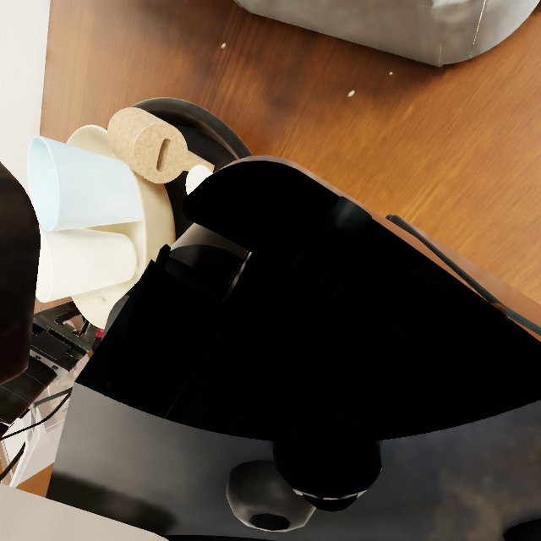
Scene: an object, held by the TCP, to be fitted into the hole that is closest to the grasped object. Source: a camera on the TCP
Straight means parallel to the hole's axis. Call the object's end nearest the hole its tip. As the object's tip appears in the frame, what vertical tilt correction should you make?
Tip tilted down
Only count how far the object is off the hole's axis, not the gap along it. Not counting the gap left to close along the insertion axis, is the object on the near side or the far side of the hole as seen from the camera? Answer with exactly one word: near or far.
near
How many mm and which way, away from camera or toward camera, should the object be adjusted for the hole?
9 mm away from the camera.
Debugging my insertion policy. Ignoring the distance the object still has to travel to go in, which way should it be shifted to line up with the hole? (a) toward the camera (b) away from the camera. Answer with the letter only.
b
